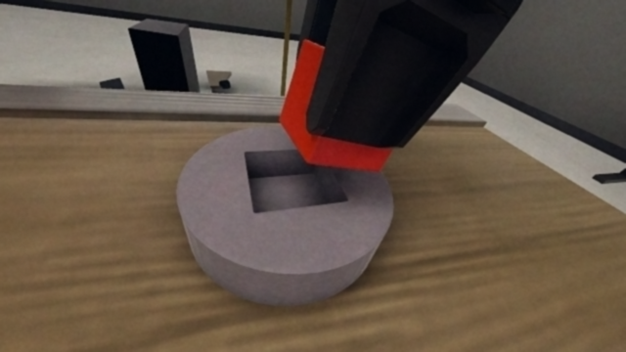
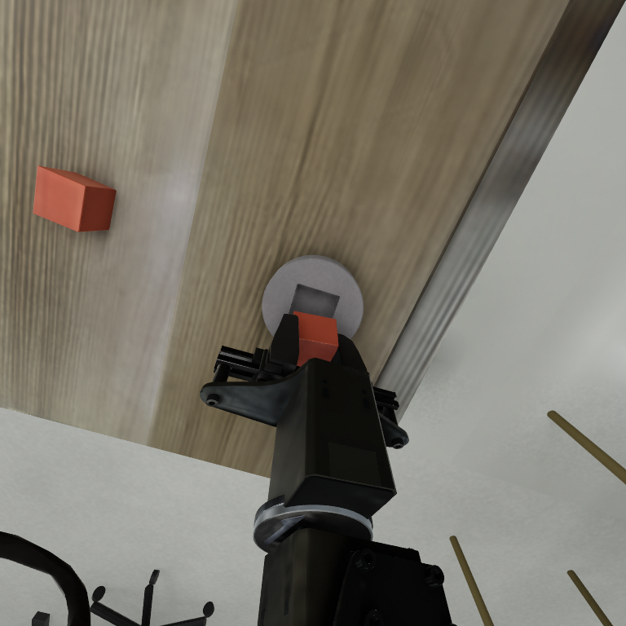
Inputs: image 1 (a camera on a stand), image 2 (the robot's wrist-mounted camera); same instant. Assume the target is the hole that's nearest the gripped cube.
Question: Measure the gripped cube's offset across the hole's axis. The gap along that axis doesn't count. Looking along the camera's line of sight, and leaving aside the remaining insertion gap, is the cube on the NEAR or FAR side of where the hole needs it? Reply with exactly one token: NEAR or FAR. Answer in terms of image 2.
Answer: FAR

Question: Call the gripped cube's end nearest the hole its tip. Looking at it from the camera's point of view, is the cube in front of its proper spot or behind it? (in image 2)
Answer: behind

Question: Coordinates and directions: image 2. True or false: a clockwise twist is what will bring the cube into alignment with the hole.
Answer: True

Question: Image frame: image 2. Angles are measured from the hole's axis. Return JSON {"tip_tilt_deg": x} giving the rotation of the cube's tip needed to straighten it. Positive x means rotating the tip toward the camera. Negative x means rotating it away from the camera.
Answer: {"tip_tilt_deg": -14.7}
